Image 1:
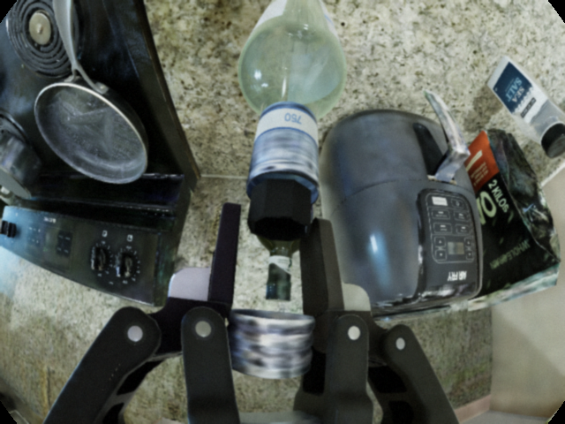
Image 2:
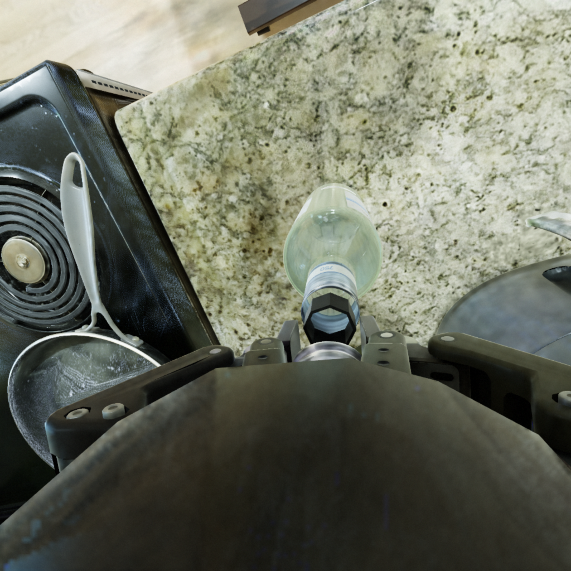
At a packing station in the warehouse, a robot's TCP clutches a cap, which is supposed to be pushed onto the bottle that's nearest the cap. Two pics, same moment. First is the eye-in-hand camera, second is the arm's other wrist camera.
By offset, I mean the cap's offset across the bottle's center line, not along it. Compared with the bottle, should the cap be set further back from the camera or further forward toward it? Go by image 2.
Further forward

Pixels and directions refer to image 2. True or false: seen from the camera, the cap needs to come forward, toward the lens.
True

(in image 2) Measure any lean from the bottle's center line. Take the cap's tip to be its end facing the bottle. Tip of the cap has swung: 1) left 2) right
1

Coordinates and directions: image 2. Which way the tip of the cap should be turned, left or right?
It should be turned to the right.

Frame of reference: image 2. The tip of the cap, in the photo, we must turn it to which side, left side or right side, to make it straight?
right

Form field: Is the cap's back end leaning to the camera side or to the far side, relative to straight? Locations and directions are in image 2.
The back end leans 8° to the far side.
